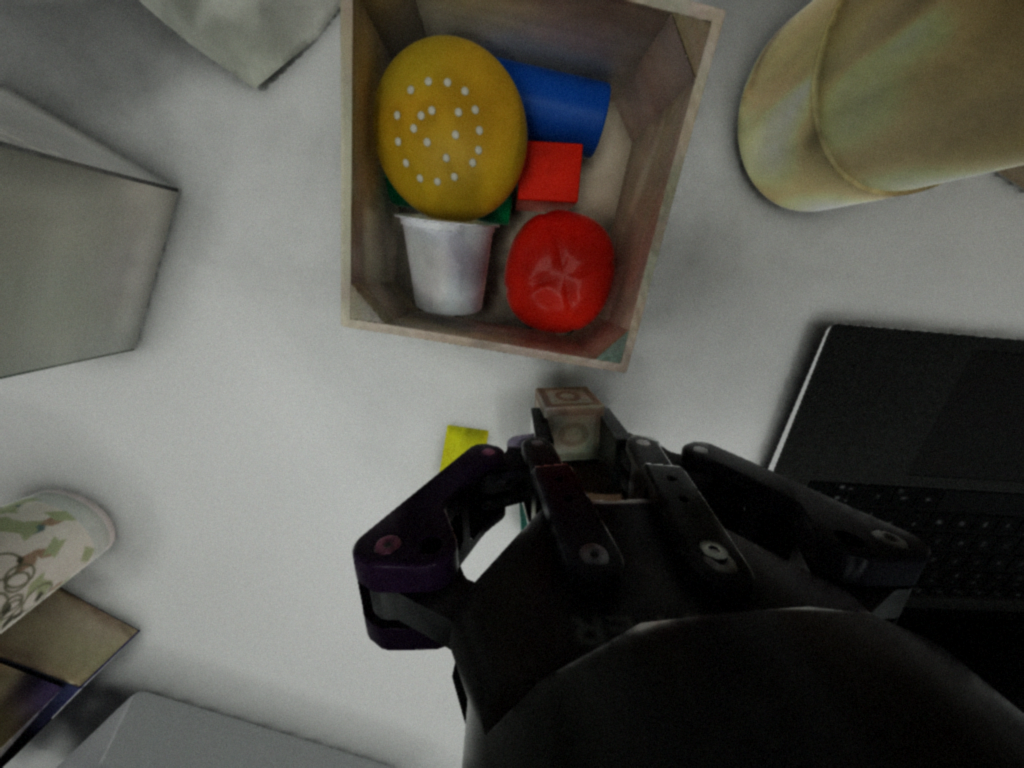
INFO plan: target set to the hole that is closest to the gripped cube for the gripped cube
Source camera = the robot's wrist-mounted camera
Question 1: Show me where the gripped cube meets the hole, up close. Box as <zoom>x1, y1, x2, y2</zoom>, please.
<zoom>450, 350, 660, 560</zoom>
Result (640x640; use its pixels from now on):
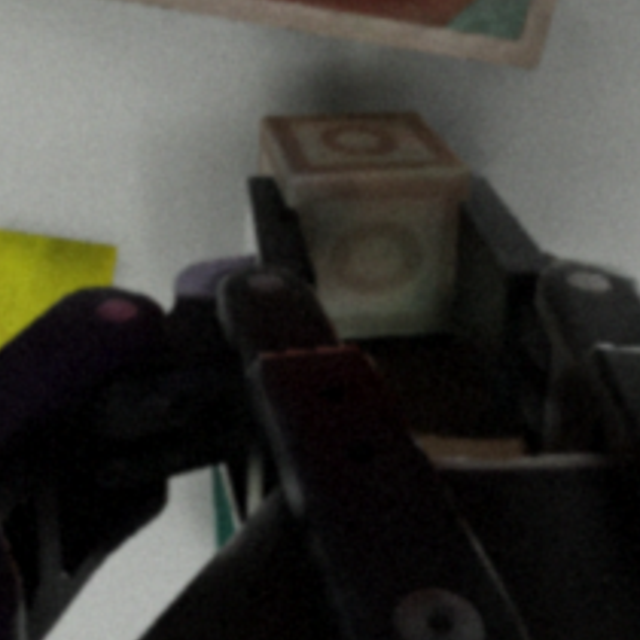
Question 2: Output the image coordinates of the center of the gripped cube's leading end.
x=351, y=294
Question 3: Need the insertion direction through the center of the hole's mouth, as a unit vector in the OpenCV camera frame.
[0.00, 0.95, 0.32]
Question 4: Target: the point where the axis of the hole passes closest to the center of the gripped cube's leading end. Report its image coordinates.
x=435, y=297
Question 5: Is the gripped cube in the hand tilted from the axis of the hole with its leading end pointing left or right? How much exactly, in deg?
right, 0.3°
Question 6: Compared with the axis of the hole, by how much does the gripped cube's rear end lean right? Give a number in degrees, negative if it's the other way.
-0.3
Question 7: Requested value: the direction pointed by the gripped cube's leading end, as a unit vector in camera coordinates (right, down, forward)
[0.01, 0.95, 0.32]
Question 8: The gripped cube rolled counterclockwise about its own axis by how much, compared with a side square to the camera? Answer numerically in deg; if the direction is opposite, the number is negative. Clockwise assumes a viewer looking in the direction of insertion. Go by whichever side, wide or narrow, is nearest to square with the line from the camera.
15.3
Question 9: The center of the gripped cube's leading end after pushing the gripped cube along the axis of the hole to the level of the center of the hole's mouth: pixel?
x=350, y=306
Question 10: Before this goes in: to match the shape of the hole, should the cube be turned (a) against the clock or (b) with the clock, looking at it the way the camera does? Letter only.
b
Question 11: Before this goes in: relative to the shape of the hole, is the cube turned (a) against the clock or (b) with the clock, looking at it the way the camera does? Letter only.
a
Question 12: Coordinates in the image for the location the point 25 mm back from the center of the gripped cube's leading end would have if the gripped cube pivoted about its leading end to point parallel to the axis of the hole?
x=358, y=162
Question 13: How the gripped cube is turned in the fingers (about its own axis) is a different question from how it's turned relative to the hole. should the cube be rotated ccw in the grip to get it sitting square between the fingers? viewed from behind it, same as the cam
no
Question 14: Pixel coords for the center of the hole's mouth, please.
x=434, y=309
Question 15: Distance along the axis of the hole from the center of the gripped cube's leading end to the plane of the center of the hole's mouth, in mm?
2 mm
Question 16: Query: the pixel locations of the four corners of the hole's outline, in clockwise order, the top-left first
x=336, y=268, x=494, y=268, x=549, y=357, x=362, y=357
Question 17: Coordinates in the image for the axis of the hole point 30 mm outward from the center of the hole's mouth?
x=447, y=150
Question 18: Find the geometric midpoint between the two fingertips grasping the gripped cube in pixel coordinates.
x=361, y=228
